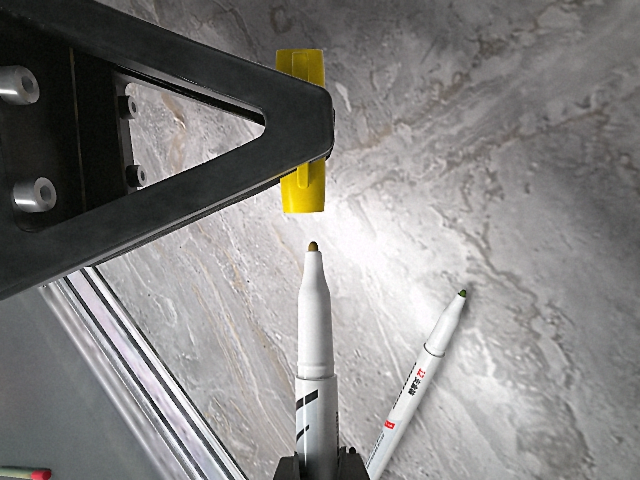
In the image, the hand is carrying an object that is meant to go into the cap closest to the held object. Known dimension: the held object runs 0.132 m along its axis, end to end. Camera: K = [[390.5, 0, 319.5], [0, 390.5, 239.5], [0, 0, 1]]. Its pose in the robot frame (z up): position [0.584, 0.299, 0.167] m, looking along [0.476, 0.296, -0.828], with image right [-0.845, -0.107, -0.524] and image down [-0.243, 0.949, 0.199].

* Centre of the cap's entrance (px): (303, 211)
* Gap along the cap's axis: 6.9 mm

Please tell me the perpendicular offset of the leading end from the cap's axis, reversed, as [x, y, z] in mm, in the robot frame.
[5.4, 1.4, -4.4]

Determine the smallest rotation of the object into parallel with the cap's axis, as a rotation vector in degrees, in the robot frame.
[-13, -2, -9]
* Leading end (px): (313, 241)

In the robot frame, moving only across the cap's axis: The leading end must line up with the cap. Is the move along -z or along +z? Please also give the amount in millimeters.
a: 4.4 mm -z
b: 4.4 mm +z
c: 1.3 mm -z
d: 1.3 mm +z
a
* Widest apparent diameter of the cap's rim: 36 px
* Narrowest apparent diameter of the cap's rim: 2 px
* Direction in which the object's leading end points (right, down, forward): [-0.03, -0.99, 0.14]

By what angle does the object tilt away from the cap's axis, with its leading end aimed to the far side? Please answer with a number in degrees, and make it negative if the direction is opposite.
16

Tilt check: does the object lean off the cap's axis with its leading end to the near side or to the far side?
Far side

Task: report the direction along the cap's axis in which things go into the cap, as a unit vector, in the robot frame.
[0.19, -0.98, -0.07]

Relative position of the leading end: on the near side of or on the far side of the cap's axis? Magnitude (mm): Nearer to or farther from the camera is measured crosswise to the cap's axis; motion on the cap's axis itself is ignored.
Can't tell exactly from this view: somewhere between 16.0 mm to the near side and 1.0 mm to the far side. A closer look or another angle would help.
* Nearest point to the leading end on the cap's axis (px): (304, 237)
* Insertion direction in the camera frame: [-0.02, -0.99, -0.14]
